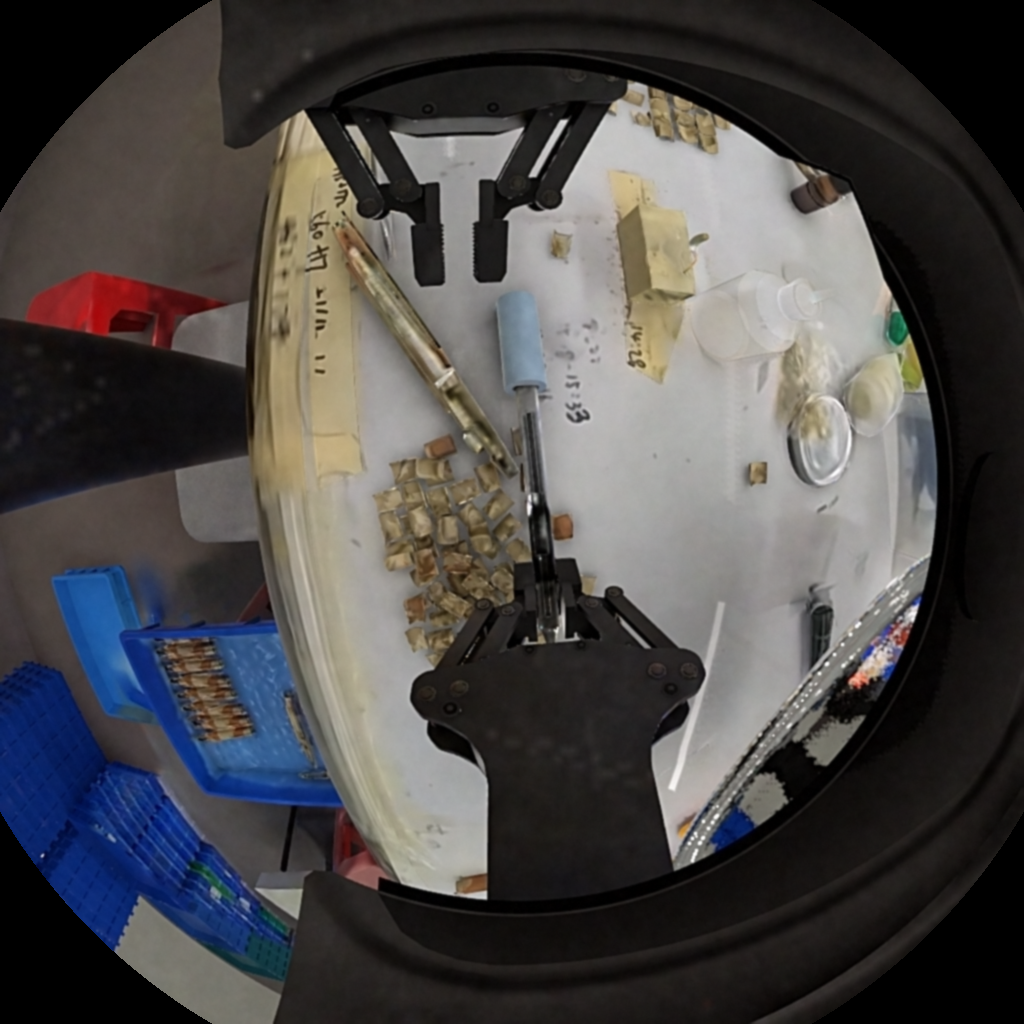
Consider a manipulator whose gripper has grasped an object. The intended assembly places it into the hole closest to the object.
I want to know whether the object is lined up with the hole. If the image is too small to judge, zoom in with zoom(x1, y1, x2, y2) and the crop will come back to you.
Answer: zoom(480, 360, 580, 460)
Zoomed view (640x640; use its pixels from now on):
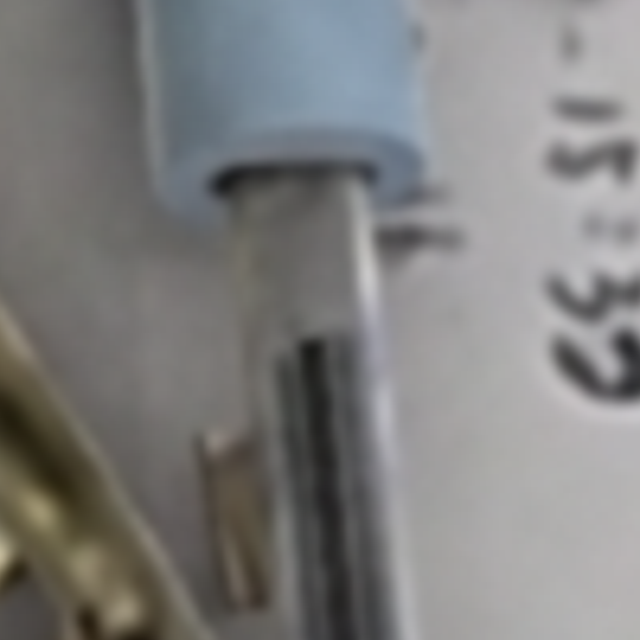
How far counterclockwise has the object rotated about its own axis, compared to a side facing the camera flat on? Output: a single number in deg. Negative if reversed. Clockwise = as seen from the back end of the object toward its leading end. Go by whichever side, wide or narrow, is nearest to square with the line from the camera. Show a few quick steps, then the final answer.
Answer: Across its leading end, its midline runs from [226, 188] to [363, 173]
Square to the camera, that would run from [226, 187] to [363, 173]
So it's rolled about 1° counterclockwise
Final answer: 1
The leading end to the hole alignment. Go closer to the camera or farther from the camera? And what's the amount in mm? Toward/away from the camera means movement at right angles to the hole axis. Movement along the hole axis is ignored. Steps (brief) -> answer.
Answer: Leading end at [295, 180], hole at [292, 179]
Gap along the axis ≈ 1.0 mm
Pushed straight in, it lands at [293, 168]
Its miss has a component of 11.3 px closer to the camera
Scale that way ≈ 5.15 px/mm
Offset = 11.3 / 5.15 = 2.2 mm
Final answer: Farther, 2.2 mm
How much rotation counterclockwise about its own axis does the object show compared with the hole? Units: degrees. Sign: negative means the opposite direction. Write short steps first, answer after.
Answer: Across its leading end, its midline runs from [226, 188] to [363, 173]
Matched to the hole, that would run from [227, 183] to [362, 177]
So it's rolled about 11° counterclockwise
Final answer: 11
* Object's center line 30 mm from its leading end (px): [337, 575]
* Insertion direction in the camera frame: [-0.09, -0.99, 0.09]
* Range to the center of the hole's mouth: 19.6 cm
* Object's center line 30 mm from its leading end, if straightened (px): [335, 574]
